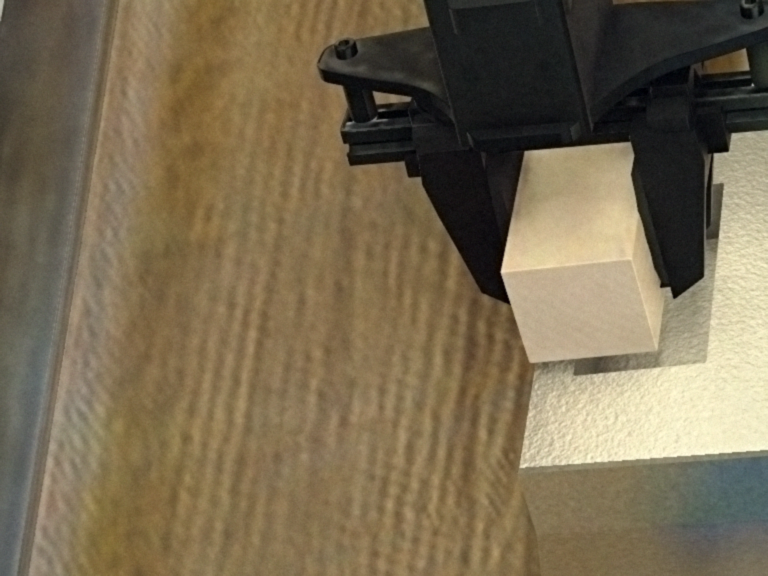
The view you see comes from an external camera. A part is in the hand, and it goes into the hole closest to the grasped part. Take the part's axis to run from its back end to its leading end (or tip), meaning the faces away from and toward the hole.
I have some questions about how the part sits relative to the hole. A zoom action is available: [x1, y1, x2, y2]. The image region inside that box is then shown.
[390, 80, 760, 450]
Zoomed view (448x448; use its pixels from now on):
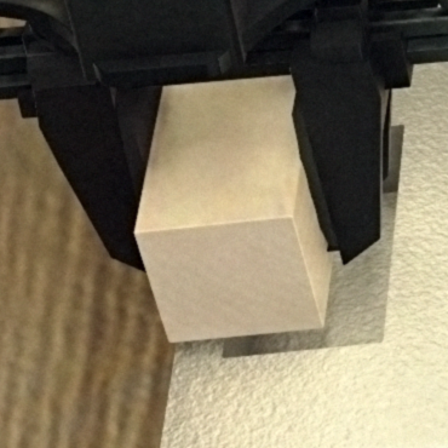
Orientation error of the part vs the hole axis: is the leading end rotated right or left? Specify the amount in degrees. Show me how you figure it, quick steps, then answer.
Leading end at [263, 227]
20 mm back along its center line: [241, 149]
If it were straight, that would be at [241, 150]
The difference has a component of 0.0 px left
At about 5.29 px/mm, that's 0.0 / 5.29 = 0.0 mm
Its back end leans asin(0.0 / 20) = 0° that way
=> 0°
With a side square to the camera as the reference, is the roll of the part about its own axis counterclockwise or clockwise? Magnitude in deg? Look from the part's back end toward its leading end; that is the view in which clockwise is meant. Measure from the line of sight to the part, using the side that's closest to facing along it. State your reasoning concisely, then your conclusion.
Across its leading end, its midline runs from [188, 234] to [338, 221]
Square to the camera, that would run from [188, 248] to [337, 207]
So it's rolled about 16° clockwise
=> 16° clockwise
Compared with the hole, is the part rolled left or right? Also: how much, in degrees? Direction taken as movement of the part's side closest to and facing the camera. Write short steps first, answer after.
Across its leading end, its midline runs from [188, 234] to [338, 221]
Matched to the hole, that would run from [188, 234] to [339, 220]
So it's rolled about 1° left
=> 1° left
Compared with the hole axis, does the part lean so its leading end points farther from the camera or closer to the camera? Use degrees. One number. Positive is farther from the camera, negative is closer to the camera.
0
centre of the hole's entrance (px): [315, 238]
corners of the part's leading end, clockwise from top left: [207, 131], [353, 118], [324, 331], [168, 343]
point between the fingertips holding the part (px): [257, 225]
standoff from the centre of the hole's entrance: 5.8 mm
